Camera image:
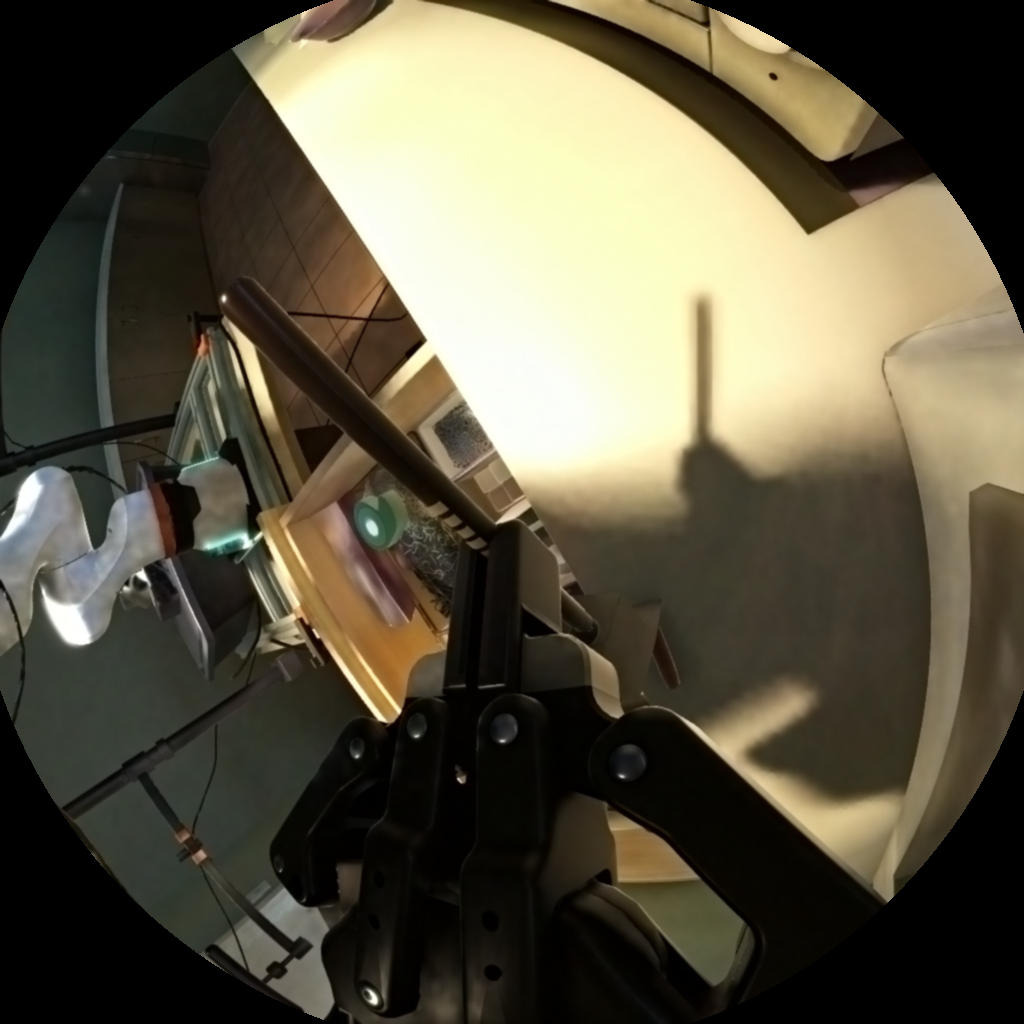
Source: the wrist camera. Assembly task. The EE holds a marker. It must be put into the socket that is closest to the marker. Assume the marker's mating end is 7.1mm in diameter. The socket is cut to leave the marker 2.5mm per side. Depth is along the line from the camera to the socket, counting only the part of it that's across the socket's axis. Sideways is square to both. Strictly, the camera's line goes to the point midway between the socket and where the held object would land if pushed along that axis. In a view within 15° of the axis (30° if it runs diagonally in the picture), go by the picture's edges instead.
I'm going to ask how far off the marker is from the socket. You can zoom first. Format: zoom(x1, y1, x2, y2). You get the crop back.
zoom(530, 550, 650, 670)
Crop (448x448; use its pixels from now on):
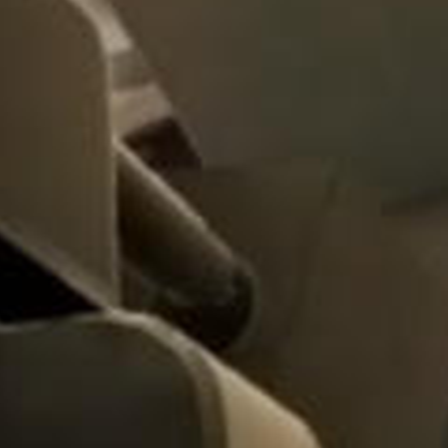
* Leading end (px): (226, 297)
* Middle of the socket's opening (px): (198, 313)
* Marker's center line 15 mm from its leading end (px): (159, 237)
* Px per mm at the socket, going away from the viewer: 7.6
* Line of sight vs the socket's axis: 44°
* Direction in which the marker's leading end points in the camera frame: [0.53, 0.57, 0.63]
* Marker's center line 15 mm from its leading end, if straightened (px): (142, 208)
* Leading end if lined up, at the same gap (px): (183, 298)
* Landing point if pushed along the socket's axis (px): (241, 312)
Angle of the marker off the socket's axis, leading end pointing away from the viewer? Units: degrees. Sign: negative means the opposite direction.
14
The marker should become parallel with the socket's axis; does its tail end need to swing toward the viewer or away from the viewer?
Away
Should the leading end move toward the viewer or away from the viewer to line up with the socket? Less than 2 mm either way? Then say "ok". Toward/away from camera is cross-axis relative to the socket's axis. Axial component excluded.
Away
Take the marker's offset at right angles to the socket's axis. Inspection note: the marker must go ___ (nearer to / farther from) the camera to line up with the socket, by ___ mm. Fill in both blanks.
Farther from, 3.8 mm
